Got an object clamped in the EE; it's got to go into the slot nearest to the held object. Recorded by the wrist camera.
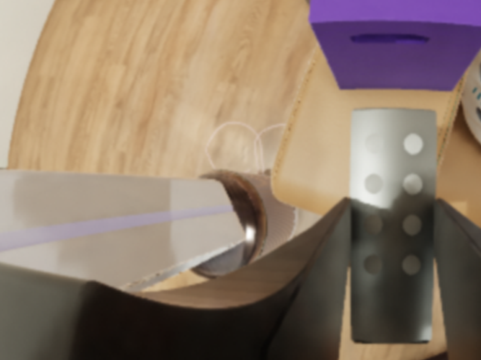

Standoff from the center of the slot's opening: 33 mm
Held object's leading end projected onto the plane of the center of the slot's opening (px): [394, 33]
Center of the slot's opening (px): [389, 38]
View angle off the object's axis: 75°
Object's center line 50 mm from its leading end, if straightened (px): [393, 240]
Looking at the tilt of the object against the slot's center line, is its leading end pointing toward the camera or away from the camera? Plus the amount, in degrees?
Away, 1°
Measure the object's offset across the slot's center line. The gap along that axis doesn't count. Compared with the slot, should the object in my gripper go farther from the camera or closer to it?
It should go farther from the camera.
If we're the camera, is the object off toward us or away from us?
toward us
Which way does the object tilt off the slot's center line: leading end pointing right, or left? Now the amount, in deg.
0°
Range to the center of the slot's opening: 14.7 cm
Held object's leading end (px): [394, 110]
